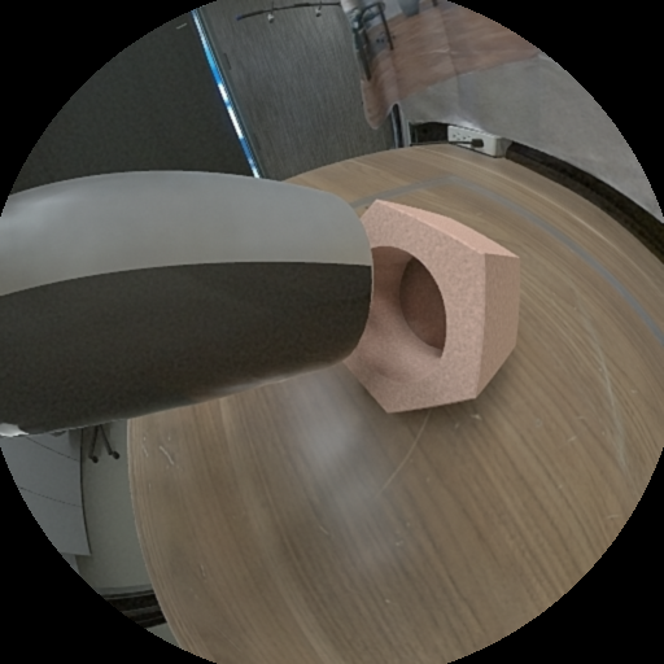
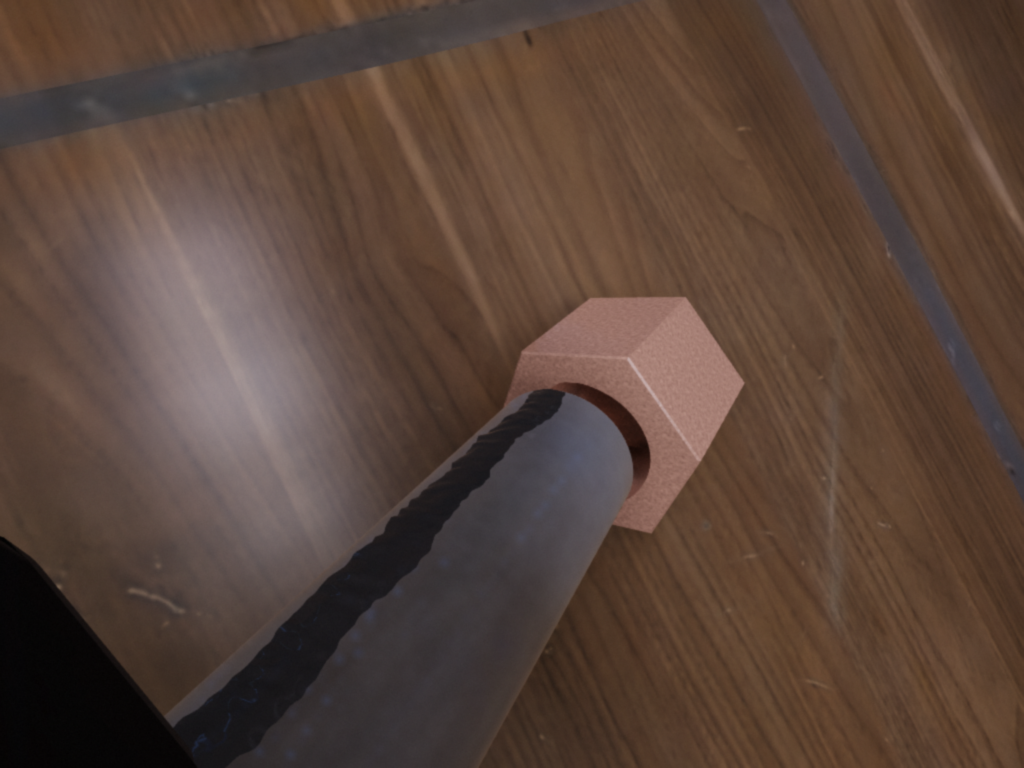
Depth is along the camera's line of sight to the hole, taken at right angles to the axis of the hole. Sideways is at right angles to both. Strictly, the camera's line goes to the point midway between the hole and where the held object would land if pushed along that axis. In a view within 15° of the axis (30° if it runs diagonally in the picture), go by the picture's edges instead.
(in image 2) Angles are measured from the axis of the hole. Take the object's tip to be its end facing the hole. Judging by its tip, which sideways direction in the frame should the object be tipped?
Right

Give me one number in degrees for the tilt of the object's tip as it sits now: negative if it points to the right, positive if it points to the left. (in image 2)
+2°

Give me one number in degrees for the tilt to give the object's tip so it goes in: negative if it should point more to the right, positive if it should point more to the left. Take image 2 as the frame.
-2°

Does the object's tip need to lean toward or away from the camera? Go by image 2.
It needs to lean toward the camera.

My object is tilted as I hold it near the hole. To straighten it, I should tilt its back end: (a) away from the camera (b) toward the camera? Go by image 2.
a

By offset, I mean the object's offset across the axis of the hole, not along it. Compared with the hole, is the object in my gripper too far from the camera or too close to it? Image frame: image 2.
It's too close to the camera.

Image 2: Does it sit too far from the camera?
No.

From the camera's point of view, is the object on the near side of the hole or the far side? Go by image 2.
The near side.
